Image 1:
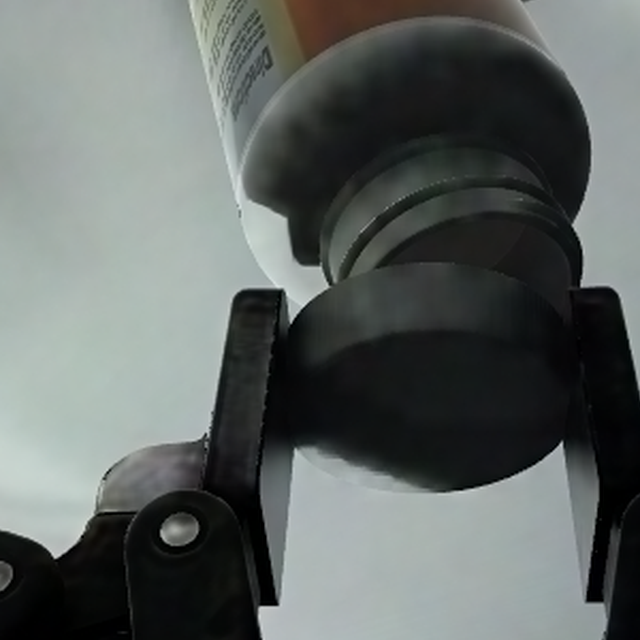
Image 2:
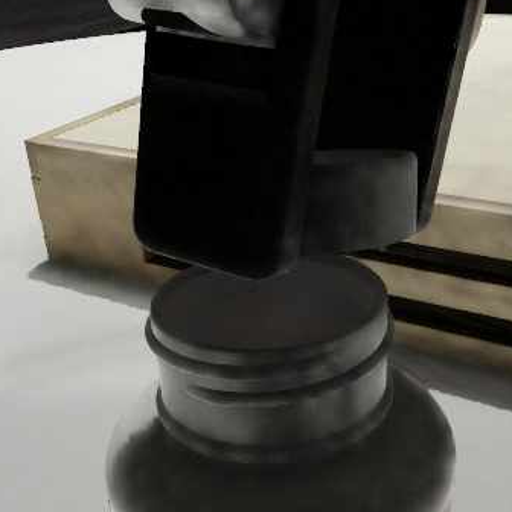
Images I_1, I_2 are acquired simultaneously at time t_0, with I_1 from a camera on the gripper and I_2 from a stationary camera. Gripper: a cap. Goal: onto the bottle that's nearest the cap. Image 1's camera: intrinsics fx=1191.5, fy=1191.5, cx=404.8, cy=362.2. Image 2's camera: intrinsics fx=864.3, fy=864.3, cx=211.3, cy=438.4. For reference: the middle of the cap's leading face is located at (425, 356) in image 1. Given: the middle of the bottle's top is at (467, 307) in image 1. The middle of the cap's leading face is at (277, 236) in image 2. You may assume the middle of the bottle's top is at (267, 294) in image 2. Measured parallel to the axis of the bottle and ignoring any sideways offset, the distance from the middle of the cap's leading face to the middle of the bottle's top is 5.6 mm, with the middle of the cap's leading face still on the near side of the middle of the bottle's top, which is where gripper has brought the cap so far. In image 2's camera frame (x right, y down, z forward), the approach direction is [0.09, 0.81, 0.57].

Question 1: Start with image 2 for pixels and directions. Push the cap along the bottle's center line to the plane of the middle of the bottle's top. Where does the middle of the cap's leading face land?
(279, 271)
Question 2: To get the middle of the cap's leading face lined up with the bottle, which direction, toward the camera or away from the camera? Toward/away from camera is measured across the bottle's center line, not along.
toward
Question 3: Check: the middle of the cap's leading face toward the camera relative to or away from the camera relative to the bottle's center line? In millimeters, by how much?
away, 8 mm
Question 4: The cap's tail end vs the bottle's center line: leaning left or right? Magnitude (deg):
right, 1 degree
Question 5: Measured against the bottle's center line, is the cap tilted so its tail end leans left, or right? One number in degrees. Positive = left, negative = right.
-1
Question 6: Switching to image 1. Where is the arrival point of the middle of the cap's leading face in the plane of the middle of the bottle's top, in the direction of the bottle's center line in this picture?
(416, 328)
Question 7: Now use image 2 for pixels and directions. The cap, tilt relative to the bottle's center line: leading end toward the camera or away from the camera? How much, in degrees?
toward, 14 degrees
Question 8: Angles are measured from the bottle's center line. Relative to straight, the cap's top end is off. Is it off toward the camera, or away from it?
away
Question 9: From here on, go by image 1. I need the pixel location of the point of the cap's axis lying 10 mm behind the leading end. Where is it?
(428, 414)
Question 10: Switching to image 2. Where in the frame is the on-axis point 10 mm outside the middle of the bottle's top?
(262, 229)
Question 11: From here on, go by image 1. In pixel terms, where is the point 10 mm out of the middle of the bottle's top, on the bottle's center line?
(487, 355)
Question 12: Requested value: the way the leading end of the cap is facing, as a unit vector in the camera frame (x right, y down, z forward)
[-0.02, -0.80, 0.60]
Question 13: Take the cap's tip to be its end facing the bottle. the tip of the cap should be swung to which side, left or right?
left
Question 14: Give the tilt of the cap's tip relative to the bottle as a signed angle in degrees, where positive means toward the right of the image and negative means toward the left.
+14°
